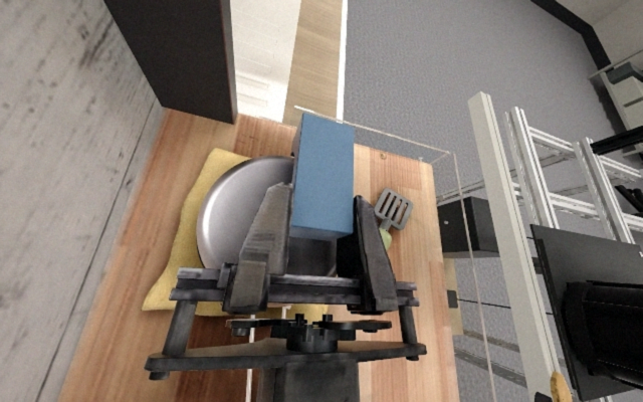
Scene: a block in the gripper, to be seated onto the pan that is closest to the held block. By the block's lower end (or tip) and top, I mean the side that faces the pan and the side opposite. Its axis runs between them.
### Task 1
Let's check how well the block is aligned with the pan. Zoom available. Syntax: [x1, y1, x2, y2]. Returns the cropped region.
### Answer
[90, 50, 410, 370]
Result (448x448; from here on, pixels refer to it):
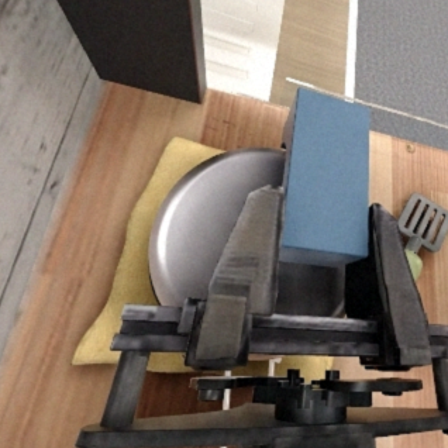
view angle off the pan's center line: 14 degrees
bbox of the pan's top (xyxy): [153, 148, 364, 354]

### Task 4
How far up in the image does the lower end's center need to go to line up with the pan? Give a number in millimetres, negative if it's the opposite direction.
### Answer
-21.4
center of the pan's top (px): (271, 241)
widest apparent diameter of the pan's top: 212 px
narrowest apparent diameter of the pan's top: 205 px

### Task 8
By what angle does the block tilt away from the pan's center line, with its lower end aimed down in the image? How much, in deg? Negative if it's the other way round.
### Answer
1

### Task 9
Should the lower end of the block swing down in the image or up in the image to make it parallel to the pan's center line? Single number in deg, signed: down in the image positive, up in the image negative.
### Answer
-1

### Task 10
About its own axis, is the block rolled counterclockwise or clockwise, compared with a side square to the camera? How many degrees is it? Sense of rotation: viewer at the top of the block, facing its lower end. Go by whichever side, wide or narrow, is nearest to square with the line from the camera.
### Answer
31 degrees counterclockwise
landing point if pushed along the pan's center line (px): (307, 196)
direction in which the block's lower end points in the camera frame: [-0.33, 0.29, 0.90]
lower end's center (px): (308, 195)

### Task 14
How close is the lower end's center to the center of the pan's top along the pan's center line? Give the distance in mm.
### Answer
Hard to tell when looking along the axis: roughly 0 to 5 mm. A look from the side would help.
